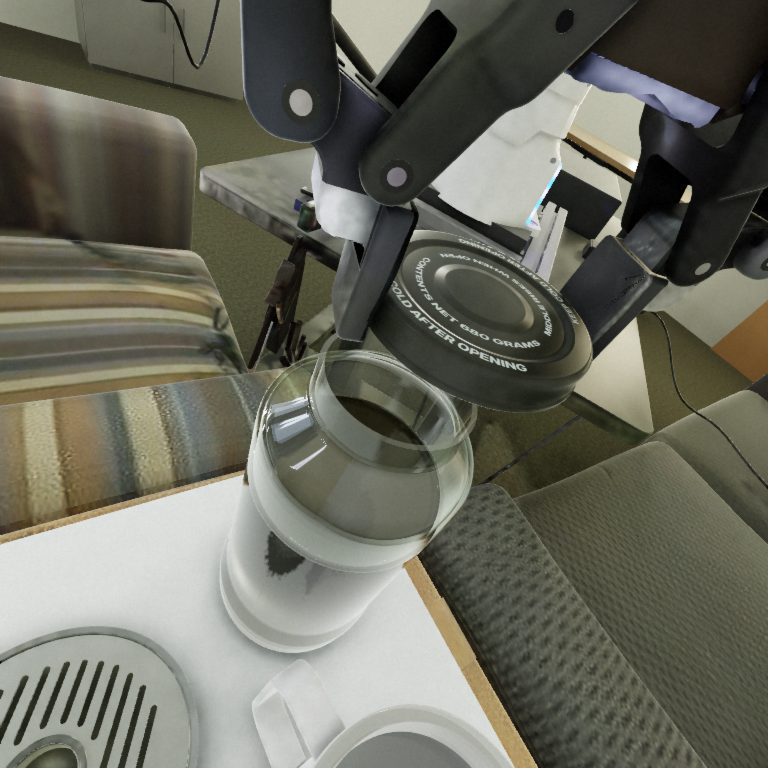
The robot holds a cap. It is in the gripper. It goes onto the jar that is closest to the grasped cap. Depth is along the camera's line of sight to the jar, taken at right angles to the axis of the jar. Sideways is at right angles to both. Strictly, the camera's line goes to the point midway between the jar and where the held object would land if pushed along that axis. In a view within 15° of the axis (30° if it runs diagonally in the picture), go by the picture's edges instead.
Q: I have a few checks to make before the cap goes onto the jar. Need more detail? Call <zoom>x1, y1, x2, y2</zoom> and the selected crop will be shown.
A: <zoom>160, 180, 570, 590</zoom>
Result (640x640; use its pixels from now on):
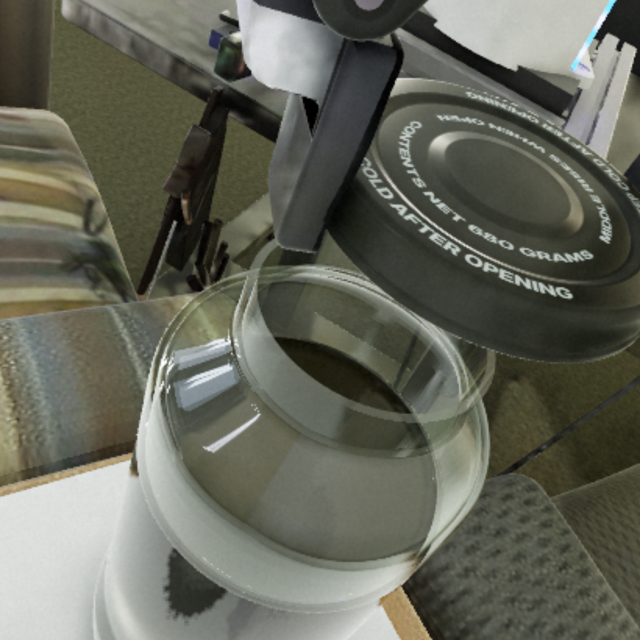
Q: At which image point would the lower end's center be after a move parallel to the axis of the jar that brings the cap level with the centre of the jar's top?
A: (406, 344)
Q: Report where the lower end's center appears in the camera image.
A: (483, 221)
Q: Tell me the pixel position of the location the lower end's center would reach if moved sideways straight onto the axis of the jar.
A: (446, 186)
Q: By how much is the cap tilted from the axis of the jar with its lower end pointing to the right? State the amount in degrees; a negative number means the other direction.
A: 1
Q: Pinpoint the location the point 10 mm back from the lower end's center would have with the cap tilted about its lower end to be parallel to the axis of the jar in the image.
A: (510, 177)
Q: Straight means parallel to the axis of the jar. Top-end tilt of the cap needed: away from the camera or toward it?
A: The top end needs tilting 2° away from the camera.
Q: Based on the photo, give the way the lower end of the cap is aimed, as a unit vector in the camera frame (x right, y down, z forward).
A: [-0.32, 0.66, 0.68]
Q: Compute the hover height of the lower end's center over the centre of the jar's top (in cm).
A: 3.53 cm
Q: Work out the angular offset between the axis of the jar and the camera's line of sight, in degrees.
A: 51°
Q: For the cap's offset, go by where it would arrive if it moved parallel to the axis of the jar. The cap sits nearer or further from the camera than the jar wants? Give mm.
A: Nearer, 4.7 mm.
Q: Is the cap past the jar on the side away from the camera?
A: No
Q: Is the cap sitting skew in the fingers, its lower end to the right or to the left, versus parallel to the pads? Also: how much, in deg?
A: 0°
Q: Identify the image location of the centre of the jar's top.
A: (377, 312)
